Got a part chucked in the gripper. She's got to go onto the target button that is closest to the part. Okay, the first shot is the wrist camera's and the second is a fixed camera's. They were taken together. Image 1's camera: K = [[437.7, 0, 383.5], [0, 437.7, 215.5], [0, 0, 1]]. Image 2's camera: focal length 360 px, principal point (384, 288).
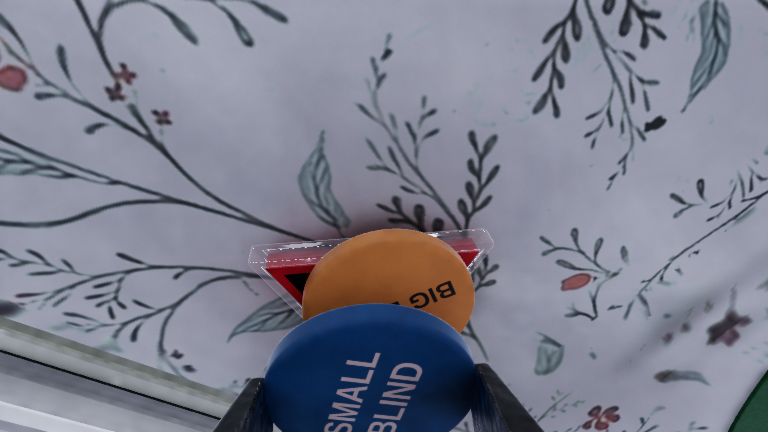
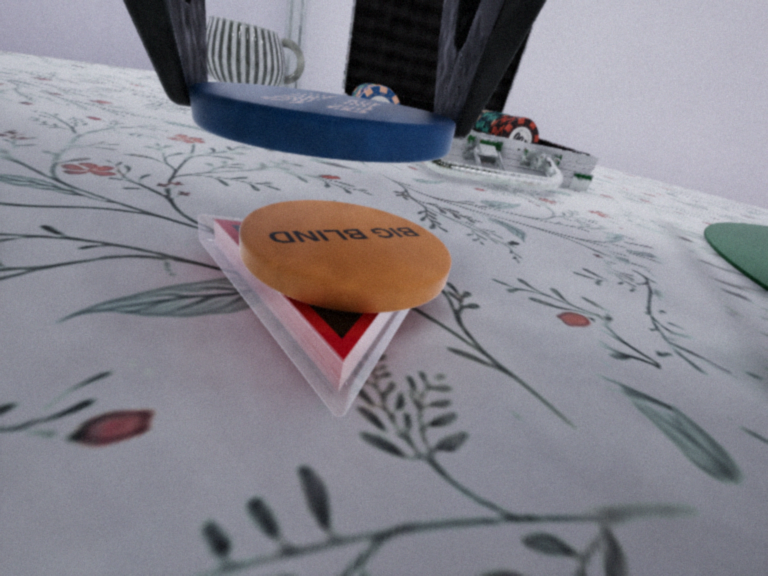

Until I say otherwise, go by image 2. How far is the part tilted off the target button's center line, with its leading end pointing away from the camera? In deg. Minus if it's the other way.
1
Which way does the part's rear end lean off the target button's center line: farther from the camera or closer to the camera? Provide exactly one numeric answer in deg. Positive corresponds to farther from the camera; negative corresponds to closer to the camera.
-1
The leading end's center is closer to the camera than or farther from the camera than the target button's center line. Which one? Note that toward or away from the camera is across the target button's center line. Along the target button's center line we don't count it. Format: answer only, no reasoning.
Closer
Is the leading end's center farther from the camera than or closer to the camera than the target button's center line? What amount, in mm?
Closer, 0.9 mm
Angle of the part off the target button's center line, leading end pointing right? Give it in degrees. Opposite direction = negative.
3
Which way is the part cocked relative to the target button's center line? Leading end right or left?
Right
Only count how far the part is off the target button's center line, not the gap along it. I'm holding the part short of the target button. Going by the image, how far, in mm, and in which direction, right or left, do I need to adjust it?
7.5 mm, right
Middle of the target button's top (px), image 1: (390, 311)
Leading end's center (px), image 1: (371, 377)
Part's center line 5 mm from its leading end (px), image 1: (372, 396)
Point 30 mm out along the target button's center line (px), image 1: (408, 406)
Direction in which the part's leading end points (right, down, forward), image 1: [-0.06, -0.53, 0.84]
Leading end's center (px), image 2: (329, 133)
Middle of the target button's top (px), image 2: (351, 234)
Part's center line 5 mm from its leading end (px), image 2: (330, 105)
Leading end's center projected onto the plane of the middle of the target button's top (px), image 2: (318, 230)
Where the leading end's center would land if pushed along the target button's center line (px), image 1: (363, 314)
